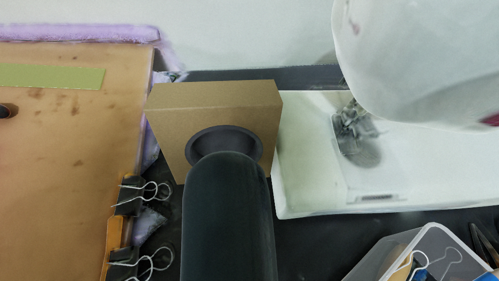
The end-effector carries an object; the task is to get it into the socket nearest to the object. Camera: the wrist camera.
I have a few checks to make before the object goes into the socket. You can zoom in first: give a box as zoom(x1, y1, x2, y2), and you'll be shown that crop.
zoom(140, 11, 410, 281)
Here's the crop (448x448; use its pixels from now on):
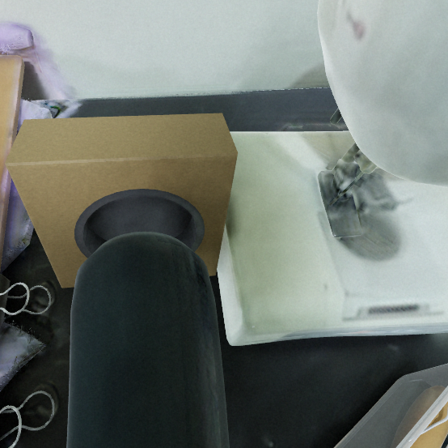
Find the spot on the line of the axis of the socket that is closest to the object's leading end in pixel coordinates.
(142, 270)
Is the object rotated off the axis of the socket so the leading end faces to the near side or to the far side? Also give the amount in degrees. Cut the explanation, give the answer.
0°
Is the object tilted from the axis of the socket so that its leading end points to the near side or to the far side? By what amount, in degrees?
0°
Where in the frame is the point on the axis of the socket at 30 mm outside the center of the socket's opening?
(143, 293)
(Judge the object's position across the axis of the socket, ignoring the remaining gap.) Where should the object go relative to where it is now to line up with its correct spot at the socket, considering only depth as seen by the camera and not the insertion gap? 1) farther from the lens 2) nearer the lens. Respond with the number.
1
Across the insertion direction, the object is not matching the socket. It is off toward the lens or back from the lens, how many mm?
Toward the lens, 6 mm.
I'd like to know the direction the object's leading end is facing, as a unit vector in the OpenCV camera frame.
[-0.10, -0.72, 0.69]
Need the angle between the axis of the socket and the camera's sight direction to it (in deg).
50°
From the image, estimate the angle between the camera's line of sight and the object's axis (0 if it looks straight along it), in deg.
54°
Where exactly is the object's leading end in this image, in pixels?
(142, 261)
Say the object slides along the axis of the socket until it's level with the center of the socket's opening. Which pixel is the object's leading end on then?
(141, 227)
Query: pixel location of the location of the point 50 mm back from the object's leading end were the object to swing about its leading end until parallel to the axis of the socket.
(147, 395)
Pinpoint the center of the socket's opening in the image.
(141, 236)
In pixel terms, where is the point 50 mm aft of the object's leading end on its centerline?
(145, 395)
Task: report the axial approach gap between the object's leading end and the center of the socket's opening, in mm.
19 mm
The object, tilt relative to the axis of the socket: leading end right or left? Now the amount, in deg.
Right, 1°
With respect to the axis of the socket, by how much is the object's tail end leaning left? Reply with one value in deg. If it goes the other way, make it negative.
1
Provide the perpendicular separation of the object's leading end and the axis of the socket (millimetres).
6 mm
